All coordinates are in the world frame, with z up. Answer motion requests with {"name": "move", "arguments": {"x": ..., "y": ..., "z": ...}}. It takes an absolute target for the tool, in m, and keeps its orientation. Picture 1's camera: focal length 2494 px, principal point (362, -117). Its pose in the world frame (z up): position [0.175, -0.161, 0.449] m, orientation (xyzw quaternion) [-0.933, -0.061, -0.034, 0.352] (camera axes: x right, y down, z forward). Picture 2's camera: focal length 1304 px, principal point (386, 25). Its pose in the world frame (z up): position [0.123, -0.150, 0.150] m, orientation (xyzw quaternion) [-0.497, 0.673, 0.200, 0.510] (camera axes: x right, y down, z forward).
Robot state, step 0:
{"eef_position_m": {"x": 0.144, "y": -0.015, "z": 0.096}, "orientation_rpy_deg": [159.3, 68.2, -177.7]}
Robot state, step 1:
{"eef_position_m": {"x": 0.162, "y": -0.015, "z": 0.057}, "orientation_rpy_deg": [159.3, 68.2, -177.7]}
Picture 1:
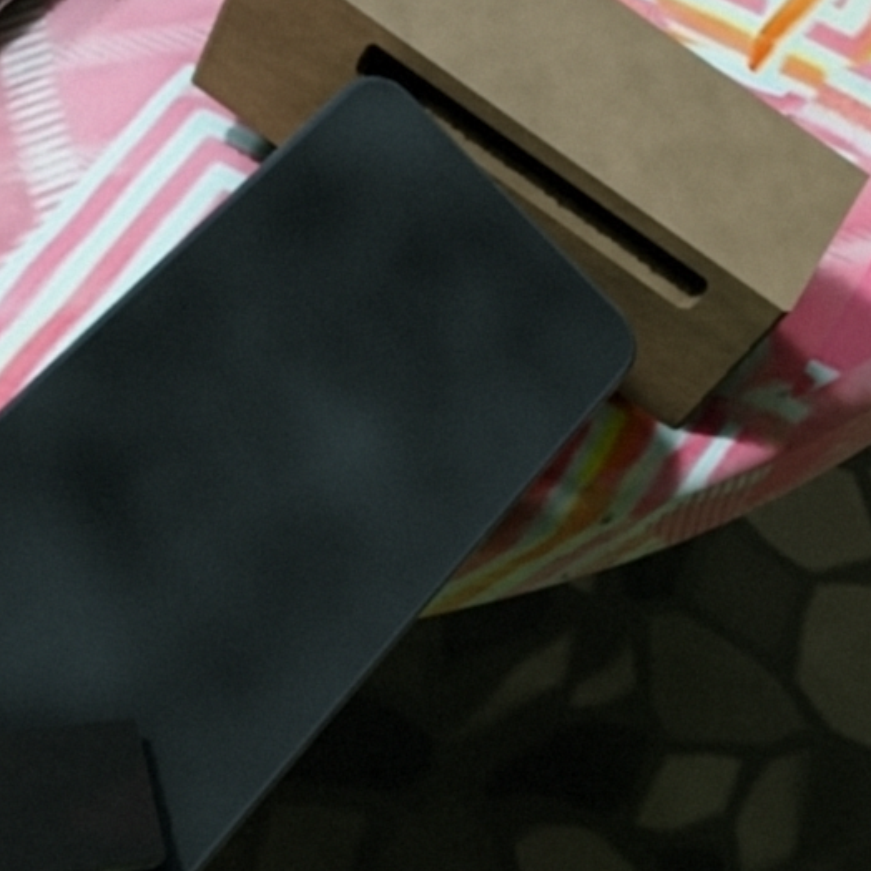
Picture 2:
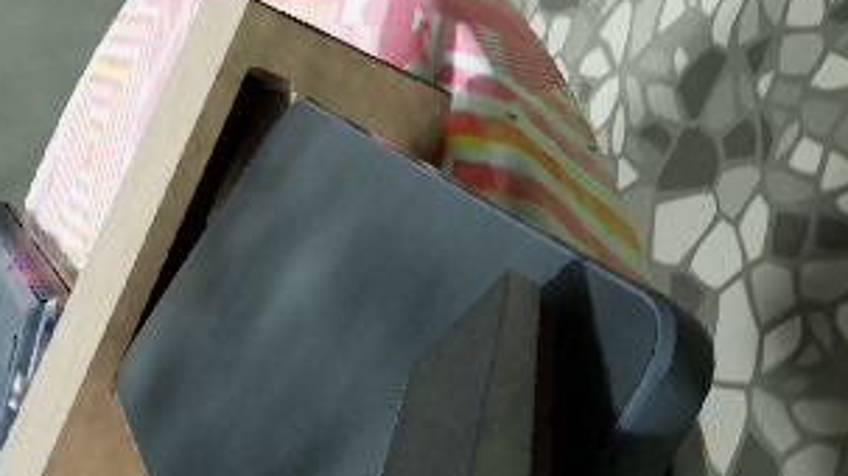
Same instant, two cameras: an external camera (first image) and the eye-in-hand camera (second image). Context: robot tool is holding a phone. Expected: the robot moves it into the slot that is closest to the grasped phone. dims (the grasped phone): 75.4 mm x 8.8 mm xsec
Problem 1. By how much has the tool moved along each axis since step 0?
{"x": 0.018, "y": 0.000, "z": -0.039}
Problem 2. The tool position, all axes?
{"x": 0.162, "y": -0.015, "z": 0.057}
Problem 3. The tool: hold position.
{"name": "move", "arguments": {"x": 0.162, "y": -0.015, "z": 0.057}}
